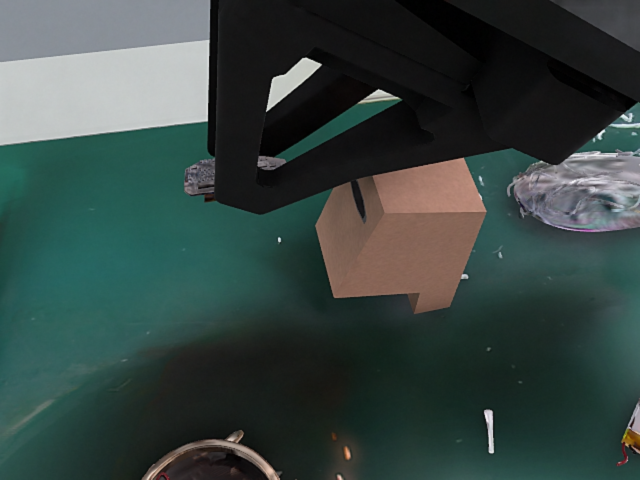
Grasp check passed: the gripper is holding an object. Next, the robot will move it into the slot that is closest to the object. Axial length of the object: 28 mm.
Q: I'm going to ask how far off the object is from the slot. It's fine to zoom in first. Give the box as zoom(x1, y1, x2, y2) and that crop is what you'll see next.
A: zoom(100, 30, 420, 350)
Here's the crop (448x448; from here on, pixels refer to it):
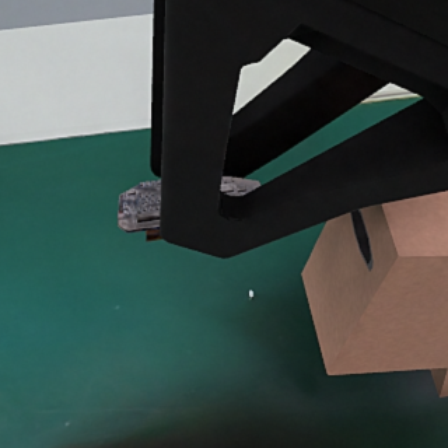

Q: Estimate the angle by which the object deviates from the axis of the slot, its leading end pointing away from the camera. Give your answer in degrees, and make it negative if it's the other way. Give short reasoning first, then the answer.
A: If it were straight, the object would be seen about 72° from end-on
It's seen about 82° from end-on
Its rear end leans 82 - 72 = 10° farther from the camera, so its leading end points closer to the camera
Answer: -10

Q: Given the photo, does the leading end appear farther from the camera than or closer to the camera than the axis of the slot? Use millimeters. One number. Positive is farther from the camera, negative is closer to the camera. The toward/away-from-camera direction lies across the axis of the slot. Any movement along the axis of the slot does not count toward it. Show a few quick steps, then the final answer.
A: Leading end at (262,190), slot at (360,230)
Gap along the axis ≈ 15.8 mm
Pushed straight in, it lands at (337,191)
Its miss has a component of 23.0 px farther from the camera
Scale that way ≈ 2.01 px/mm
Offset = 23.0 / 2.01 = 11.4 mm
Answer: 11.4

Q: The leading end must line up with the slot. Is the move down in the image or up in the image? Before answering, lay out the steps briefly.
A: Leading end at (262,190), slot at (360,230)
Gap along the axis ≈ 15.8 mm
Pushed straight in, it lands at (337,191)
Its miss has a component of 38.8 px up in the image
Scale that way ≈ 5.12 px/mm
Offset = 38.8 / 5.12 = 7.6 mm
Answer: Down

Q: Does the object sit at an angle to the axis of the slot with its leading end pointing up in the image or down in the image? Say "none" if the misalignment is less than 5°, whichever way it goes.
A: Up
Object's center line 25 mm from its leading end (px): (133,209)
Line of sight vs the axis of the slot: 66°
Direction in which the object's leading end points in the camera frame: [0.97, -0.16, 0.18]
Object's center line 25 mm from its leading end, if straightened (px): (134,188)
